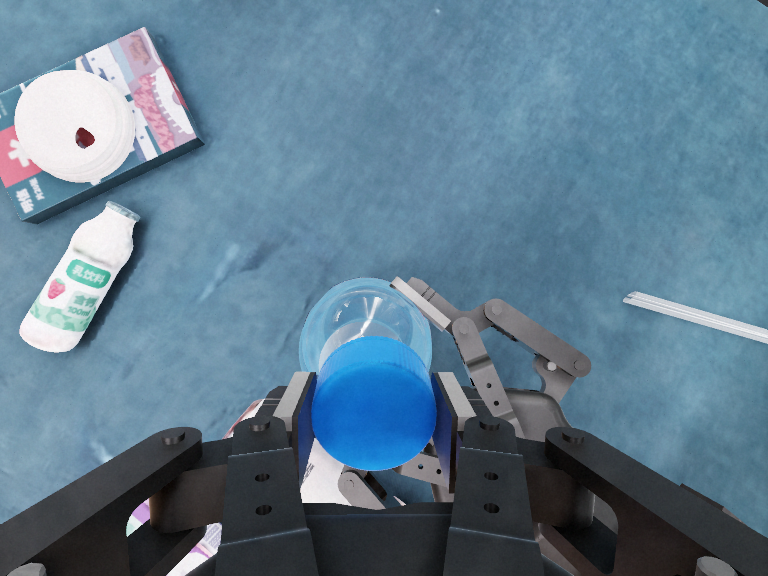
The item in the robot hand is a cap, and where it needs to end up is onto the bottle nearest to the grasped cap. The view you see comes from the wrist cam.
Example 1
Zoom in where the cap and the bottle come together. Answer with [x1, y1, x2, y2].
[280, 260, 470, 450]
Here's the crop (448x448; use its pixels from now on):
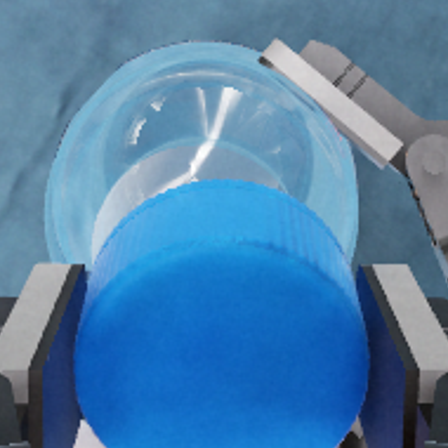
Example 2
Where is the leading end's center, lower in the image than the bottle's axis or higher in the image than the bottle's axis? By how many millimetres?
6.5 mm lower
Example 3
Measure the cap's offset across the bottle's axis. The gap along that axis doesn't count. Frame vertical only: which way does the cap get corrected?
Toward the top
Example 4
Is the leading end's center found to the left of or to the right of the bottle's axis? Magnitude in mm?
3.8 mm right
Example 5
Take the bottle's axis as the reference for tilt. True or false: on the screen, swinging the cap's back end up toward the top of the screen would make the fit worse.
False
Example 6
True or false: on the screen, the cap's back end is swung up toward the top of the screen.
False
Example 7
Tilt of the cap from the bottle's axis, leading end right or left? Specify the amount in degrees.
0°
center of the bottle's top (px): (197,251)
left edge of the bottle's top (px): (89,251)
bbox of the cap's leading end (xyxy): [88, 178, 354, 415]
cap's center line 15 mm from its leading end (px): (221,356)
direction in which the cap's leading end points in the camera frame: [-0.02, -0.29, 0.96]
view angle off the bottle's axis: 10°
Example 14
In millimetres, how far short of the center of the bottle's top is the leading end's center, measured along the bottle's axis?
Can't tell exactly when looking along the axis: probably 0 to 12 mm. A look from the side would settle it.
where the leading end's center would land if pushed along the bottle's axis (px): (221,291)
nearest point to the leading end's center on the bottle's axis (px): (196,258)
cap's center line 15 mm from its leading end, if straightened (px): (222,325)
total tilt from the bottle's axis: 17°
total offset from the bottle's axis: 7.5 mm
